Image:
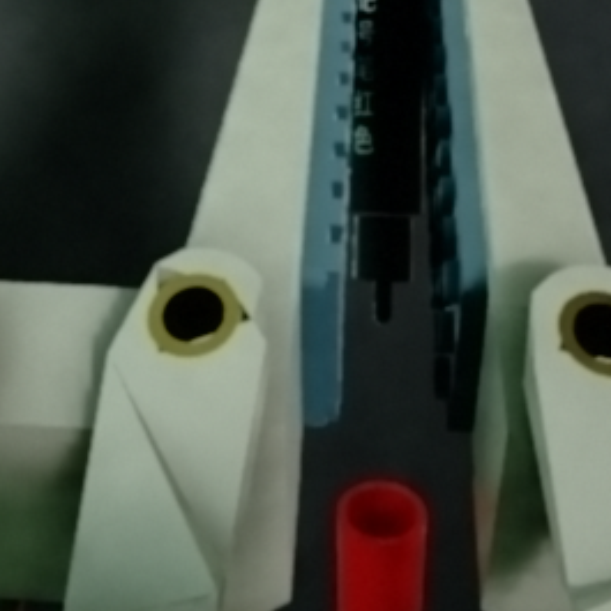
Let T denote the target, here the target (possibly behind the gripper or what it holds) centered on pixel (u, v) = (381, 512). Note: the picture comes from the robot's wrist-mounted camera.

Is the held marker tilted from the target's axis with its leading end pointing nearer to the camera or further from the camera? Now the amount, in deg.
nearer, 21°

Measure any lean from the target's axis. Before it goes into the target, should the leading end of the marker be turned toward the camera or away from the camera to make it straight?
away

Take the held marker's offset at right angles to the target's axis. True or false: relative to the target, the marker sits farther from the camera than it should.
True

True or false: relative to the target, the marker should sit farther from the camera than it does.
False

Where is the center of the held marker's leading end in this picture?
(381, 323)

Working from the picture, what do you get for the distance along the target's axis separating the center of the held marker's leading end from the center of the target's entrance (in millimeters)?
19.9 mm

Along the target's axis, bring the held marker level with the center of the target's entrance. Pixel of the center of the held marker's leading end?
(378, 497)

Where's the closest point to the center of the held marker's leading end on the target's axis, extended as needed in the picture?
(385, 335)
